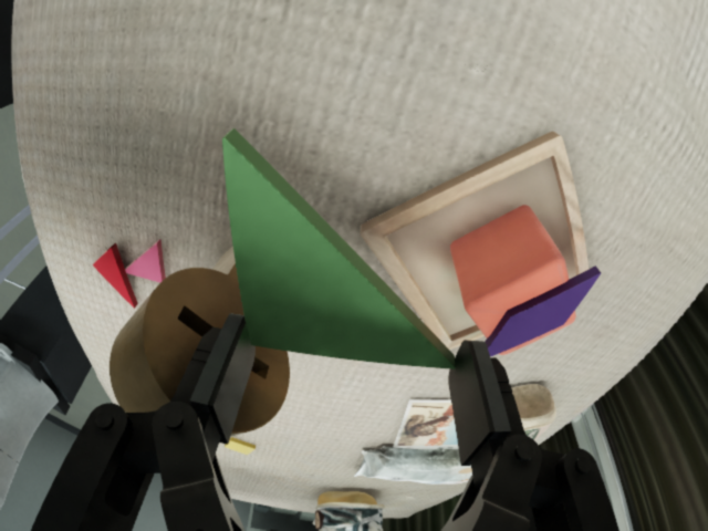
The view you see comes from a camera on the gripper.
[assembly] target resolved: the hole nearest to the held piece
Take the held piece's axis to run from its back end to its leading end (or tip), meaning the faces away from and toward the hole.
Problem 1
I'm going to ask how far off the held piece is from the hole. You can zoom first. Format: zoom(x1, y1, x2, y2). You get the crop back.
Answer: zoom(130, 140, 470, 480)
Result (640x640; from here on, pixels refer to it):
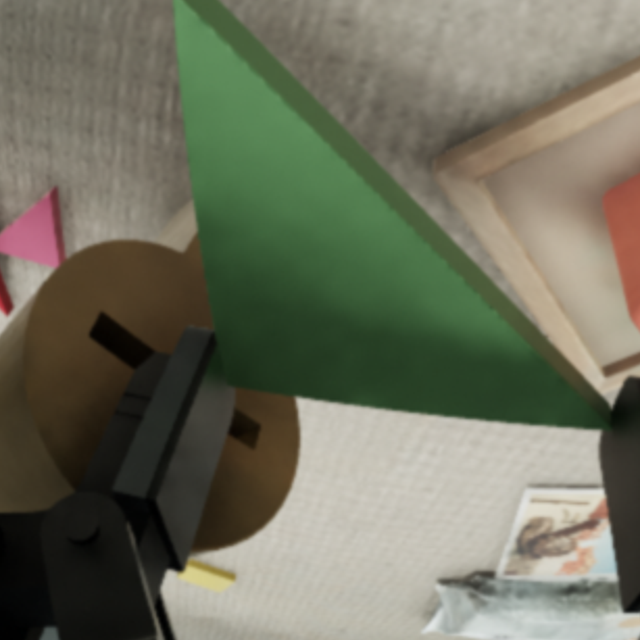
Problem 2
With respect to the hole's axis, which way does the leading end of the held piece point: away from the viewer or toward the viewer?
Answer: away
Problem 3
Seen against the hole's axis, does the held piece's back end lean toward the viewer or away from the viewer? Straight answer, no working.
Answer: toward
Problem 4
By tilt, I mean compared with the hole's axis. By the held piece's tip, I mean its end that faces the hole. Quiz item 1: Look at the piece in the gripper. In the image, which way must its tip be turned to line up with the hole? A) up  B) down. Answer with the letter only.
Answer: B
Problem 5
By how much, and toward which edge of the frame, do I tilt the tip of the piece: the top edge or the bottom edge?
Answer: 3° toward the bottom edge
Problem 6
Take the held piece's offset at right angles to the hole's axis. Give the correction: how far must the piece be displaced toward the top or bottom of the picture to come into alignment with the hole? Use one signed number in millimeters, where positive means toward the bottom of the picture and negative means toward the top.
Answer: -3 mm
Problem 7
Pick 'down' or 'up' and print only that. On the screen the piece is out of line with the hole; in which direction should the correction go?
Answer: up
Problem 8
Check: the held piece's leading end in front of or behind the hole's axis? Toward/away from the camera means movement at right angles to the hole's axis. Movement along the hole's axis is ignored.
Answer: in front
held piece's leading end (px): (229, 372)
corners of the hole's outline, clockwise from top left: (101, 310), (261, 425), (254, 450), (87, 335)
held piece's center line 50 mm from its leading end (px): (451, 262)
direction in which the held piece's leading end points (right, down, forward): [-0.79, 0.43, 0.45]
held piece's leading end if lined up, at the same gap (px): (228, 353)
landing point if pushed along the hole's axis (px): (179, 402)
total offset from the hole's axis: 4 mm
